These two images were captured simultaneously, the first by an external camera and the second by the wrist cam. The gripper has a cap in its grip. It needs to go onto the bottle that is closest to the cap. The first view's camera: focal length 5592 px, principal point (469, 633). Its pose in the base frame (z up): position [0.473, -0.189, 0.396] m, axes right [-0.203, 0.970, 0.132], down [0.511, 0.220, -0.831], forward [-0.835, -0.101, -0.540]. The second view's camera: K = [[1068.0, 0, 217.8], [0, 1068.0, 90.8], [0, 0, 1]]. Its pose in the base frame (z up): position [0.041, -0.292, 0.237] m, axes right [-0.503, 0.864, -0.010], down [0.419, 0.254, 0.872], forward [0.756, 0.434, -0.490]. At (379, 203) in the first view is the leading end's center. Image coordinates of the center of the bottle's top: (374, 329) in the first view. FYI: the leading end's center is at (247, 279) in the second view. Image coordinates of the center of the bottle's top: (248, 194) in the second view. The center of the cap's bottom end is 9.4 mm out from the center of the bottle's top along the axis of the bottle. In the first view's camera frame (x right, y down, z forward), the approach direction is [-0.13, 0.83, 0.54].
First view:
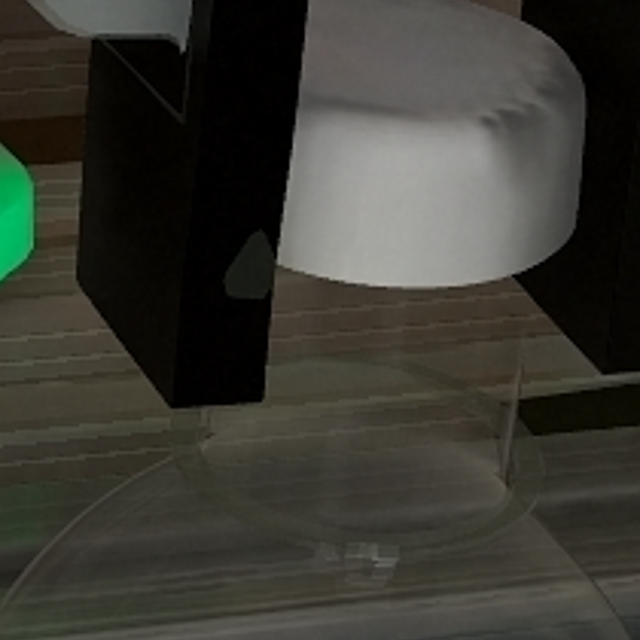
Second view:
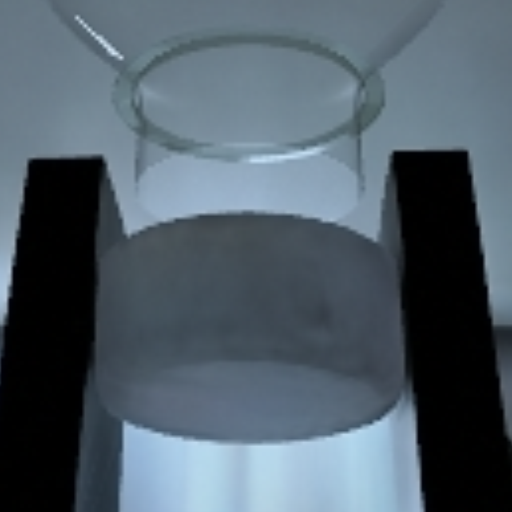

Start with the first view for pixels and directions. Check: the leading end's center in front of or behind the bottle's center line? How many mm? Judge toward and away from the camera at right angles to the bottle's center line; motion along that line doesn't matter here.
2 mm behind
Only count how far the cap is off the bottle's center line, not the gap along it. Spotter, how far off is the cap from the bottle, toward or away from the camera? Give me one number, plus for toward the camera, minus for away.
-2 mm
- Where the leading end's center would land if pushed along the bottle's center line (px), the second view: (247, 186)
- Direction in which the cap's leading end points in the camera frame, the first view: [-0.10, 0.87, 0.49]
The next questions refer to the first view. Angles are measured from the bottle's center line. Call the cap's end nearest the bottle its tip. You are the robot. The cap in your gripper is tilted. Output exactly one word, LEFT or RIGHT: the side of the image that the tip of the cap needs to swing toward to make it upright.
LEFT
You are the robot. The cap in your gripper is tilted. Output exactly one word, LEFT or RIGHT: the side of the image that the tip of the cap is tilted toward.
RIGHT
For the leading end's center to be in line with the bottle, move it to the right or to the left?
Right
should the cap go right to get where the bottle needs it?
yes
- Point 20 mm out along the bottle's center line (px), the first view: (408, 86)
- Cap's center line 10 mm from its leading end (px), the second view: (247, 386)
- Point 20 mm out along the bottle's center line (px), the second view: (249, 400)
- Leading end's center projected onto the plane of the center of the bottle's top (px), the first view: (363, 316)
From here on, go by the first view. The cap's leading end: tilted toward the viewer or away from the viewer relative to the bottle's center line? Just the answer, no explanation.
Toward
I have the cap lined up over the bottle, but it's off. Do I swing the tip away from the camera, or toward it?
Away from the camera.
